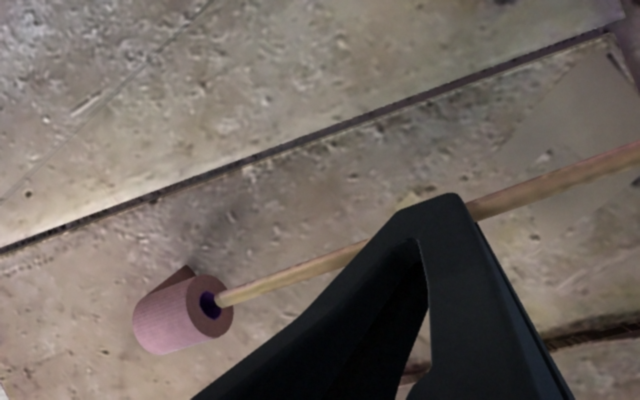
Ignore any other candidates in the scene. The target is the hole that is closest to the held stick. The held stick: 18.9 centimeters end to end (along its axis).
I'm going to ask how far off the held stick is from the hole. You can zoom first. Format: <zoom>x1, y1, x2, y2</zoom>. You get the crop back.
<zoom>170, 240, 300, 370</zoom>
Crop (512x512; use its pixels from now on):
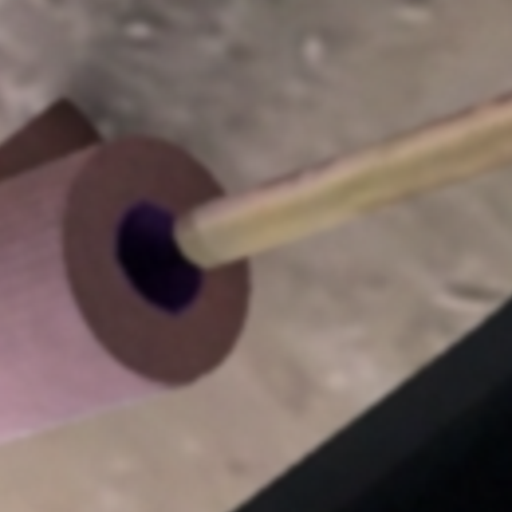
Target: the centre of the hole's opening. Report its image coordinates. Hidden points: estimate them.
[159, 257]
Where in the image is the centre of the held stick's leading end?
[196, 239]
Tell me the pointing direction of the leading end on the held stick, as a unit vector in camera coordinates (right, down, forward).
[-0.78, 0.33, 0.53]
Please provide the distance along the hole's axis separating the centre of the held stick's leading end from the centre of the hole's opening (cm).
0.11
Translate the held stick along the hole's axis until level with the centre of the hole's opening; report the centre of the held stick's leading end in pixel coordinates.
[185, 243]
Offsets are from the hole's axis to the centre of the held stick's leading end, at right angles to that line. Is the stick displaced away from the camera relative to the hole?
Yes
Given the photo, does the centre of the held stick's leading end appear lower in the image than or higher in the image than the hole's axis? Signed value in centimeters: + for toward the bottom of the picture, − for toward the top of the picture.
-0.03
